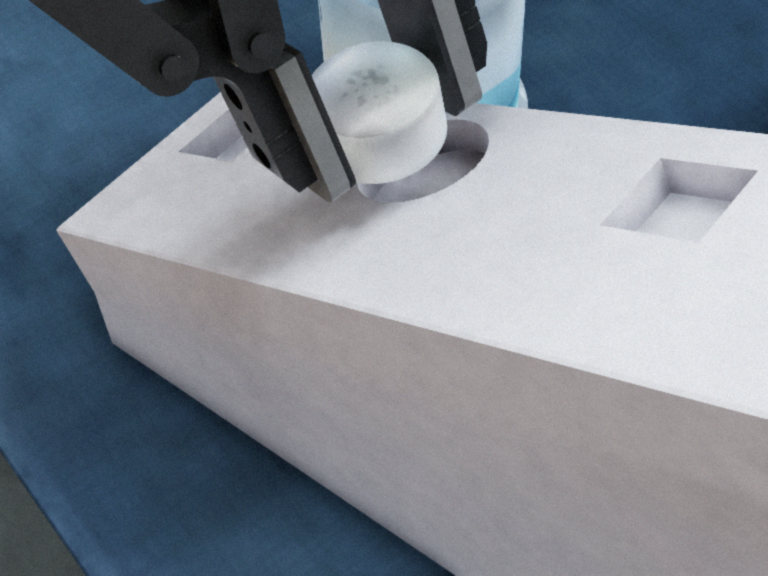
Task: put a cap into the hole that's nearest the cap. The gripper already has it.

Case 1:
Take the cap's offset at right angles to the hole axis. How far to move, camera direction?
2.7 mm away from the camera.

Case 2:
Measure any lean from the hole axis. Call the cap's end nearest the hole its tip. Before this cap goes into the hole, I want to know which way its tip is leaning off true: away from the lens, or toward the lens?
Away from the lens

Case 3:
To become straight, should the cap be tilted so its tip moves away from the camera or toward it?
It should be tilted so its tip moves toward the camera.

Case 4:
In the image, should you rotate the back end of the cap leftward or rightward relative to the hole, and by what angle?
Leftward, 7°

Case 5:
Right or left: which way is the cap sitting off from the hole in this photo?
left

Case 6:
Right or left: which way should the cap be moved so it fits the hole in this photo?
right
